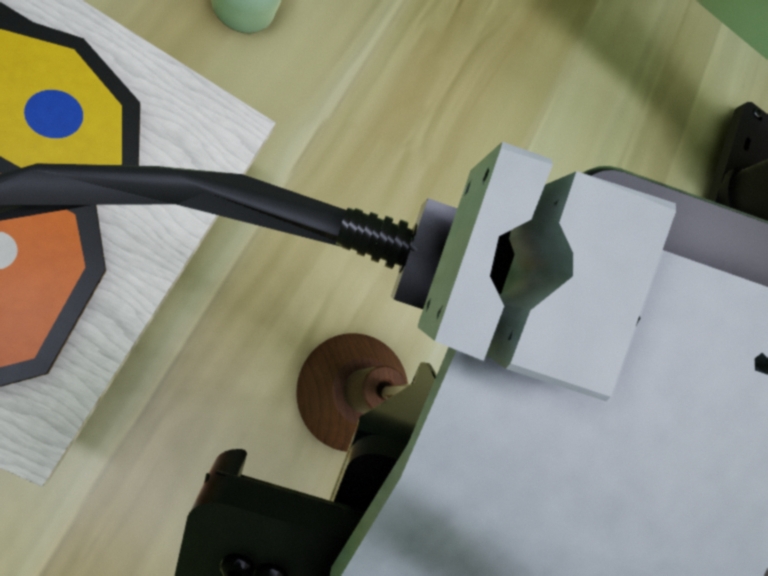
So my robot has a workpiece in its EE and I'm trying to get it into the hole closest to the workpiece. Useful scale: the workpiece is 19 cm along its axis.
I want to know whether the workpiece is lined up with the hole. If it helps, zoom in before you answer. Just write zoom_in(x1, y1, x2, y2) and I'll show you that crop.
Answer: zoom_in(340, 320, 440, 420)
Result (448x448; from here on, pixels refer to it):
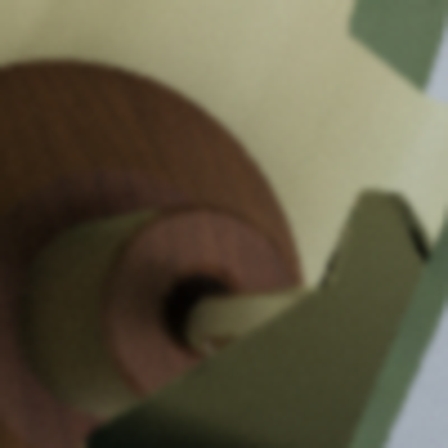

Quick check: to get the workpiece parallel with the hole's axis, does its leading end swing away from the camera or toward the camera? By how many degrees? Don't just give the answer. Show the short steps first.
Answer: Leading end at (212, 326)
30 mm back along its center line: (245, 326)
If it were straight, that would be at (304, 322)
The difference has a component of 56.8 px toward the camera
At about 8.48 px/mm, that's 56.8 / 8.48 = 6.7 mm
Its rear end leans asin(6.7 / 30) = 13° that way, so its leading end points away from the camera
Final answer: toward, 13°

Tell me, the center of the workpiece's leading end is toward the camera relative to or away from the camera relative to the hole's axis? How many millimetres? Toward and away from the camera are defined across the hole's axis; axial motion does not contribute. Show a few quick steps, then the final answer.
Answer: Leading end at (212, 326), hole at (203, 310)
Gap along the axis ≈ 1.6 mm
Pushed straight in, it lands at (207, 327)
Its miss has a component of 2.8 px away from the camera
Scale that way ≈ 7.74 px/mm
Offset = 2.8 / 7.74 = 0.4 mm
Final answer: away, 0.4 mm

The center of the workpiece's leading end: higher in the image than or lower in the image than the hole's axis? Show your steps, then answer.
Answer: Leading end at (212, 326), hole at (203, 310)
Gap along the axis ≈ 1.6 mm
Pushed straight in, it lands at (207, 327)
Its miss has a component of 16.6 px down in the image
Scale that way ≈ 8.36 px/mm
Offset = 16.6 / 8.36 = 2.0 mm
Final answer: lower

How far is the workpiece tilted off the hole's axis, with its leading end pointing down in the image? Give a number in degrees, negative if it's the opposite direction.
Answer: 0
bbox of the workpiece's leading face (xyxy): [184, 298, 239, 354]
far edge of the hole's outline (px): (243, 308)
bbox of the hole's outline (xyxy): [163, 268, 242, 353]
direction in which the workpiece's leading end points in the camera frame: [-0.12, 0.18, 0.98]
